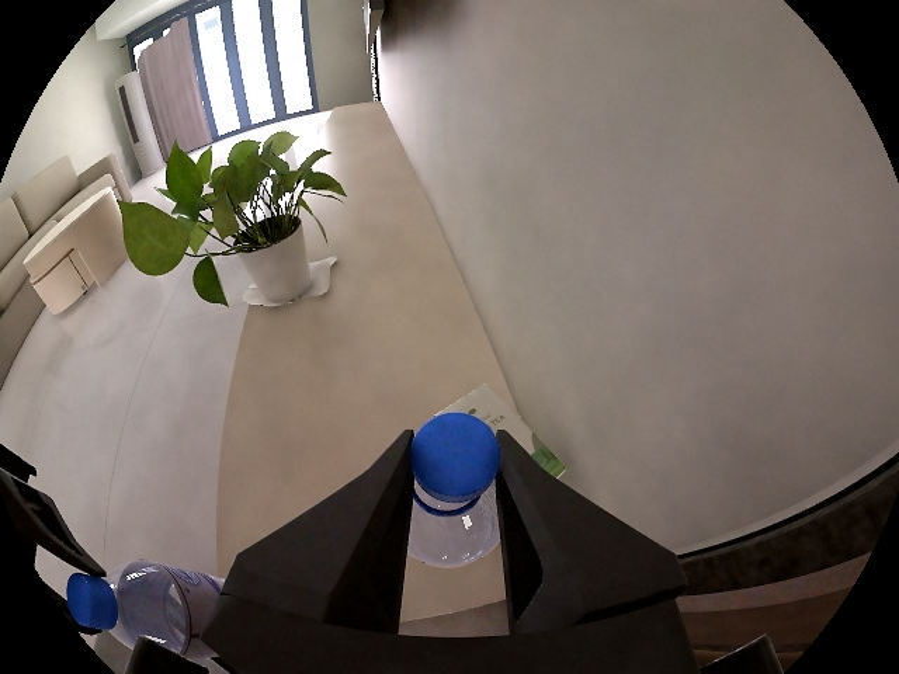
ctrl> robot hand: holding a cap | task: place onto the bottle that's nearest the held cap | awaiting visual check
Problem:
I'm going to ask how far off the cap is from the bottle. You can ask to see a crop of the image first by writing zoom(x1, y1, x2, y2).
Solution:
zoom(380, 380, 530, 530)
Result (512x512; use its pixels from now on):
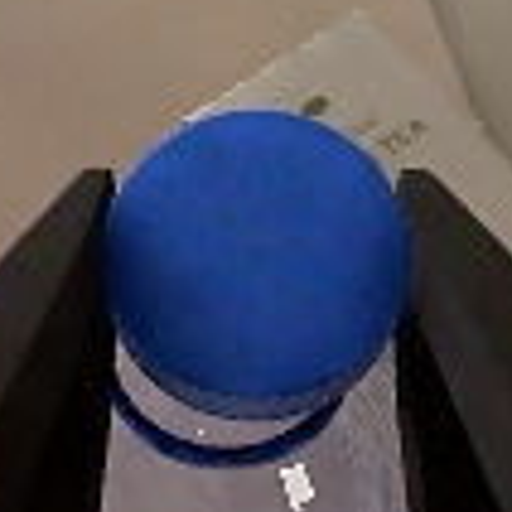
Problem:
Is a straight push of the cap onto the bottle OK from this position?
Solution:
Not yet. Tilt the cap's top 5° away from the viewer, pivoting on its lower end. Shift the cap 3.0 mm to the left and 1.8 mm toward the viewer. Then push it straight on.
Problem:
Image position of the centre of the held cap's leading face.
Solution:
(255, 280)
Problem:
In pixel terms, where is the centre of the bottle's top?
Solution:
(225, 308)
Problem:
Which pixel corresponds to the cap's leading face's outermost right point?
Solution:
(400, 278)
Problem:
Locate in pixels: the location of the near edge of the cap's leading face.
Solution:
(254, 423)
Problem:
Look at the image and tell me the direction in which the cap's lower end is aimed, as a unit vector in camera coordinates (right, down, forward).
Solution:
[0.00, 0.59, 0.80]
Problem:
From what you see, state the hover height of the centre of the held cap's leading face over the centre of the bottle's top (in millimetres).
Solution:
4.1
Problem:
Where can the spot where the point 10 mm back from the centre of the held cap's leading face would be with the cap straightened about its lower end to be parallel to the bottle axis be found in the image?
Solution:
(256, 245)
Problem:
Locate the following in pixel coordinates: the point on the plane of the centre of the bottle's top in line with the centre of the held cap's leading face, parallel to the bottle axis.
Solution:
(254, 293)
